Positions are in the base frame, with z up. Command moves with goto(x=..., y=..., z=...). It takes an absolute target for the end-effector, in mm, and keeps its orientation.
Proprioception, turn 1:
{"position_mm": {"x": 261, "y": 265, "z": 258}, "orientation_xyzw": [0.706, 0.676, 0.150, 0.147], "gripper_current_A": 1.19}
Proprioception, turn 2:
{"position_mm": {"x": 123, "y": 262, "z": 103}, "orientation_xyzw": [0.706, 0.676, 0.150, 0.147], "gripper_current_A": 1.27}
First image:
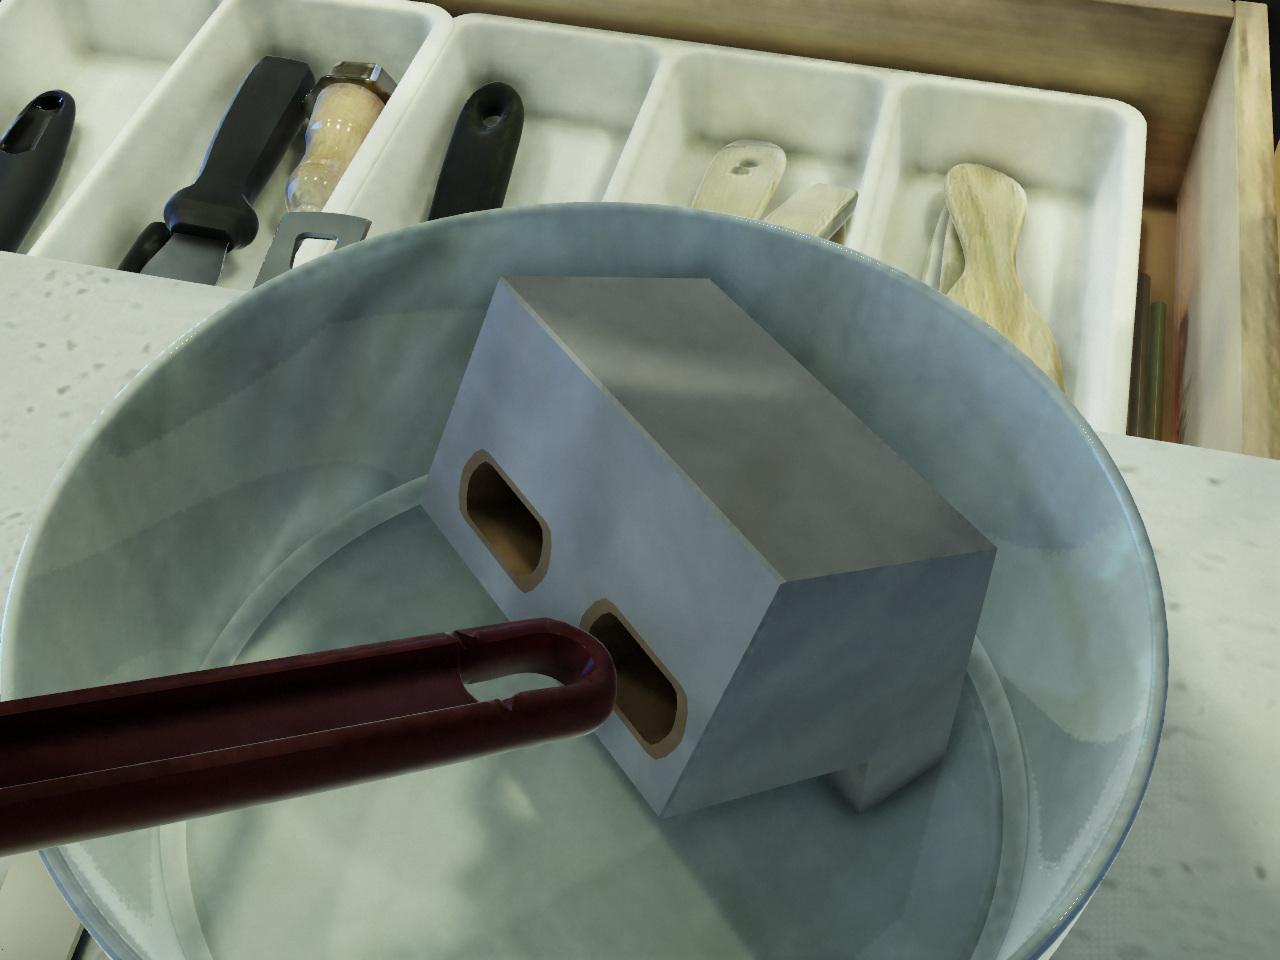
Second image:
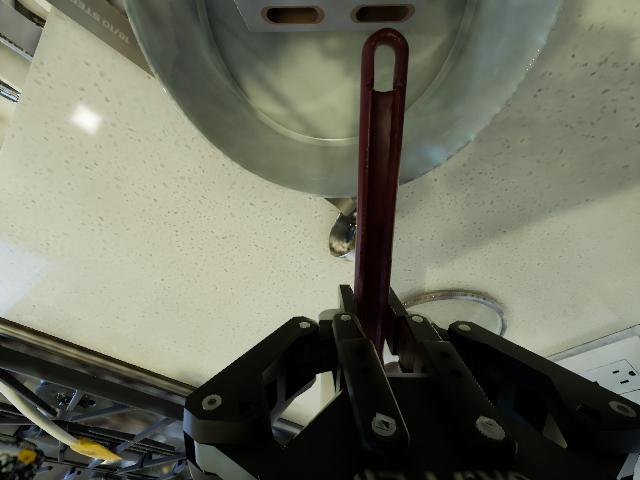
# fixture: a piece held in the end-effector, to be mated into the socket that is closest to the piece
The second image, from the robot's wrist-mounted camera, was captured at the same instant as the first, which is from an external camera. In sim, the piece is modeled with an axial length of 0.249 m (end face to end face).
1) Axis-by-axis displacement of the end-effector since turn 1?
{"x": -138, "y": -3, "z": -155}
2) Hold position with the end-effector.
goto(x=123, y=262, z=103)
